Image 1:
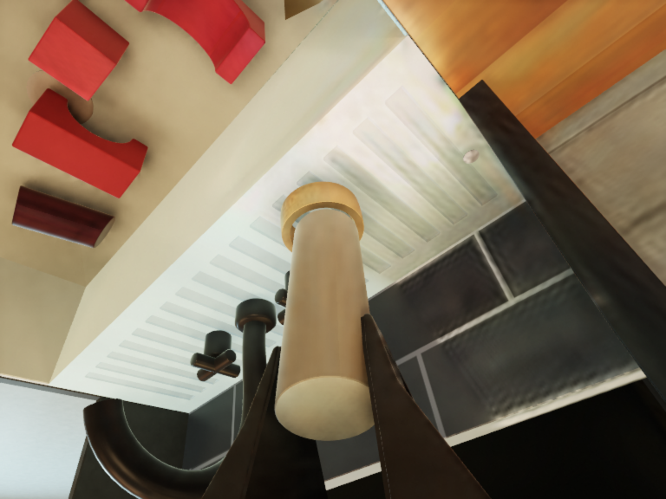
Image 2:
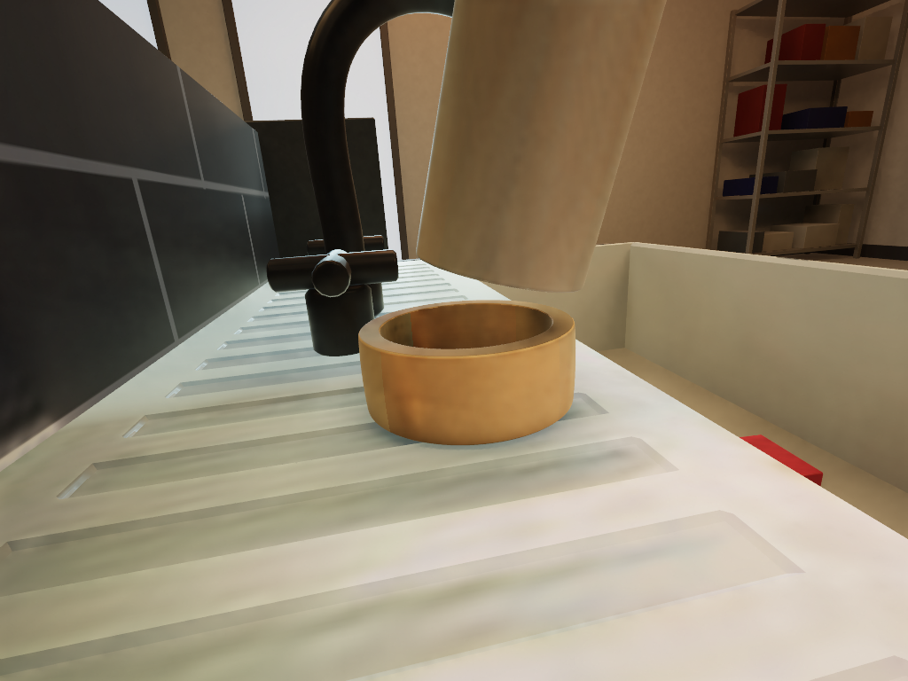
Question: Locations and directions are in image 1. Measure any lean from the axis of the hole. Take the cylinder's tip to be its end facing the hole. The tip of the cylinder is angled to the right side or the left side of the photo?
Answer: It is angled to the right side.

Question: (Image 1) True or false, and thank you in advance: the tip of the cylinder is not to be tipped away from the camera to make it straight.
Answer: True

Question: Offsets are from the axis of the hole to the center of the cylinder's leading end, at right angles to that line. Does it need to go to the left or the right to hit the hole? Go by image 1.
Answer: left

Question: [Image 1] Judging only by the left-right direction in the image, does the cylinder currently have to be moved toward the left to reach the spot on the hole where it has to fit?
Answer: Yes

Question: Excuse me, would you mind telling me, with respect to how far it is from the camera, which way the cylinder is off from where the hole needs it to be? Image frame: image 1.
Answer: Too near the camera

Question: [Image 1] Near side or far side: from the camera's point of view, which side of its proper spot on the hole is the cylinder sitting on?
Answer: Near side

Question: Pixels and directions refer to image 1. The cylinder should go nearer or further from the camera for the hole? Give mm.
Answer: Further, 8 mm.
